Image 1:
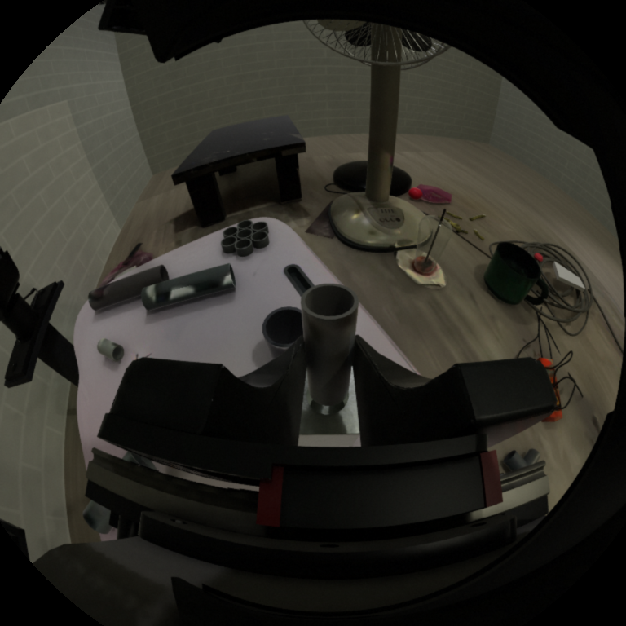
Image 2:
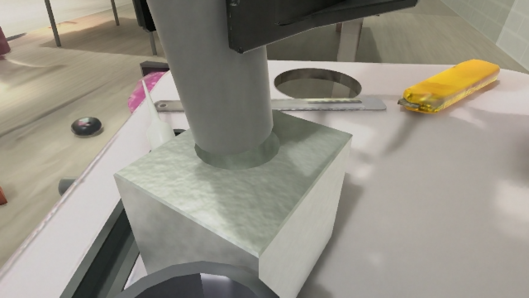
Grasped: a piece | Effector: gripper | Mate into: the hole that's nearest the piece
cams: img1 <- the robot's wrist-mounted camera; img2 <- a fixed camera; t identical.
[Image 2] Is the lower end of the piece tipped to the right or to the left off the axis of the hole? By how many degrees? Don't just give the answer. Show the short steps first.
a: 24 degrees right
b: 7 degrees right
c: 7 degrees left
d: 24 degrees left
Lower end at [232, 126]
30 mm back along its center line: [214, 38]
If it were straight, that would be at [228, 31]
The difference has a component of 13.7 px to the left
At about 3.75 px/mm, that's 13.7 / 3.75 = 3.7 mm
Its back end leans asin(3.7 / 30) = 7° that way, so its lower end points to the right
Final answer: b
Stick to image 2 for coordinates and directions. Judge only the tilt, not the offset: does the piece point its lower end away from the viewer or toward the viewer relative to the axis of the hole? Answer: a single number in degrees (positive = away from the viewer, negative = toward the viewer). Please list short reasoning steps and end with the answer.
If it were straight, the piece would be seen about 60° from end-on
It's seen about 51° from end-on
Its back end leans 60 - 51 = 9° toward the viewer, so its lower end points away from the viewer
Final answer: +9
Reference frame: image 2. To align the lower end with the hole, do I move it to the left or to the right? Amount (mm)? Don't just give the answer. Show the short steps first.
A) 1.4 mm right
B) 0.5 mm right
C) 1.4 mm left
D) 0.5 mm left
Lower end at [232, 126], hole at [237, 143]
Gap along the axis ≈ 7.5 mm
Pushed straight in, it lands at [233, 144]
Its miss has a component of 4.2 px to the left
Scale that way ≈ 2.9 px/mm
Offset = 4.2 / 2.9 = 1.4 mm
Final answer: A
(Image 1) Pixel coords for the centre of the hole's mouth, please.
[327, 394]
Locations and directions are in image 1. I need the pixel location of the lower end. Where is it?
[328, 388]
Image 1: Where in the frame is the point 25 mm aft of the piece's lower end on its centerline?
[329, 366]
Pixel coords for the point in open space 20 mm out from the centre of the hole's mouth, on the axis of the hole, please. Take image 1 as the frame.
[327, 383]
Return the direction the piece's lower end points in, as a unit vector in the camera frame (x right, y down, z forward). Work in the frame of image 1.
[0.04, 0.75, 0.66]
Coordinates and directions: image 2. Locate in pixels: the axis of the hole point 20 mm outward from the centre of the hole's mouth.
[235, 89]
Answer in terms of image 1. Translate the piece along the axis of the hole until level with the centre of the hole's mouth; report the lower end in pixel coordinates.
[328, 392]
